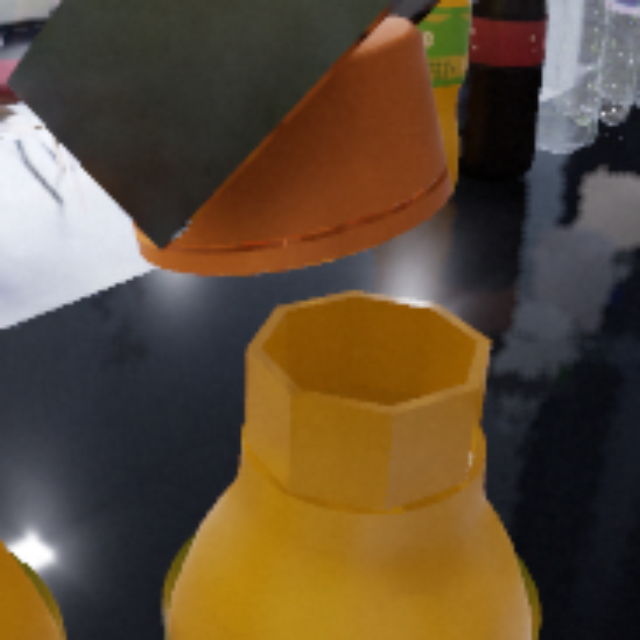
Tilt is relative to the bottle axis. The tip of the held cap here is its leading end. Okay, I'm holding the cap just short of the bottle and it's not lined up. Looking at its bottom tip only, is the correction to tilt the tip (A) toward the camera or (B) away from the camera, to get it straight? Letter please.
B
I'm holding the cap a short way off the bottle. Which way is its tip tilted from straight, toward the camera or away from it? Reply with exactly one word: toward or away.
toward
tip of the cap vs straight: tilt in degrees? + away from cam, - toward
-5°
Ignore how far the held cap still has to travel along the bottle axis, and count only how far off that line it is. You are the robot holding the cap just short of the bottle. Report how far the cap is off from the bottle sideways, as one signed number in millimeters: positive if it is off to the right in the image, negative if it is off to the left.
-8.8 mm
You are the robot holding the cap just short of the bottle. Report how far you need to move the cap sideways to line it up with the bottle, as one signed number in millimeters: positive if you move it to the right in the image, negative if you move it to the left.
+8.8 mm
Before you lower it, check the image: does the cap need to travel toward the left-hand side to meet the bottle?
No
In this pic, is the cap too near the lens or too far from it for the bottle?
Too near
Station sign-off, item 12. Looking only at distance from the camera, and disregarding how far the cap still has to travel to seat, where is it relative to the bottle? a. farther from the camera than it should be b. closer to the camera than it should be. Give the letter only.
b
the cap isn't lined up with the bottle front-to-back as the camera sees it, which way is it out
forward, toward the camera
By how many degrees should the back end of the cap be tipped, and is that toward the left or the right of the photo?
14°, toward the right.
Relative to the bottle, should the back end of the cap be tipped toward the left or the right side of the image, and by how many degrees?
Toward the right side, 14 degrees
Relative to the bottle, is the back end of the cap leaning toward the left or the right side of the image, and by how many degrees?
Toward the left side, 14 degrees
